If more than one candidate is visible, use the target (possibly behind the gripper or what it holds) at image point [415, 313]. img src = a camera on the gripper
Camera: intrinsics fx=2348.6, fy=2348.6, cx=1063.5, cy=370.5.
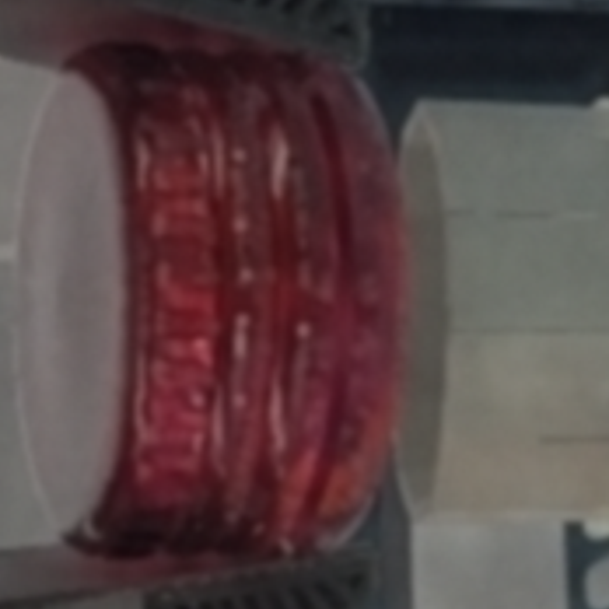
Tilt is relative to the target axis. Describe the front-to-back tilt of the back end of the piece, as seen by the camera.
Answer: Leaning toward the camera
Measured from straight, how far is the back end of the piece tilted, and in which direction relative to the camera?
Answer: 13°, toward the camera
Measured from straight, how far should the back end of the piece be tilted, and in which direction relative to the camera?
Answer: 13°, away from the camera
